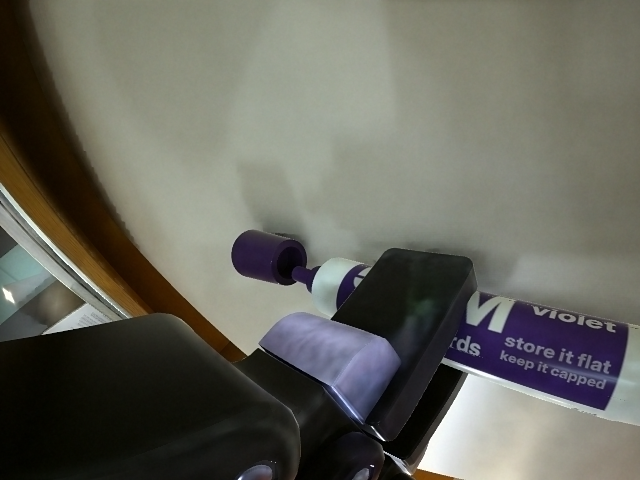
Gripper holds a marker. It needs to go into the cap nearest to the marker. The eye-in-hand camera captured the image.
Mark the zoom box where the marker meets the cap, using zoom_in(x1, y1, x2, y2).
zoom_in(230, 200, 370, 340)
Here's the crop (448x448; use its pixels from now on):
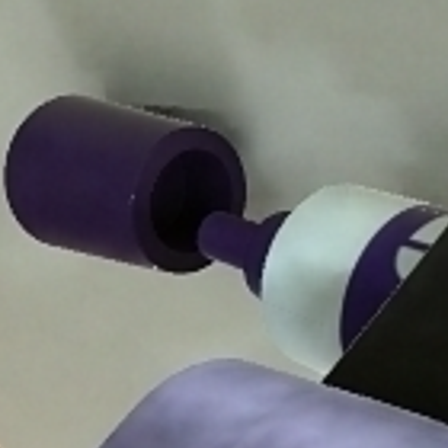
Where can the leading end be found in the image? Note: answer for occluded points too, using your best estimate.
[205, 230]
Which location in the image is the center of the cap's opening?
[192, 201]
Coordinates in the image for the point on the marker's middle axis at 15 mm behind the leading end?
[301, 264]
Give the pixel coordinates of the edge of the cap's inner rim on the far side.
[230, 211]
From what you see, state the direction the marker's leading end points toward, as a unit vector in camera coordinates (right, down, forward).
[-0.65, -0.13, 0.75]
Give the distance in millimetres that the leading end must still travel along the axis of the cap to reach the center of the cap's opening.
2.5 mm
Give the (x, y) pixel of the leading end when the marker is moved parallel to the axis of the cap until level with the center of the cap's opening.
[190, 226]
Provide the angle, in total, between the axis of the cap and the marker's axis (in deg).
4
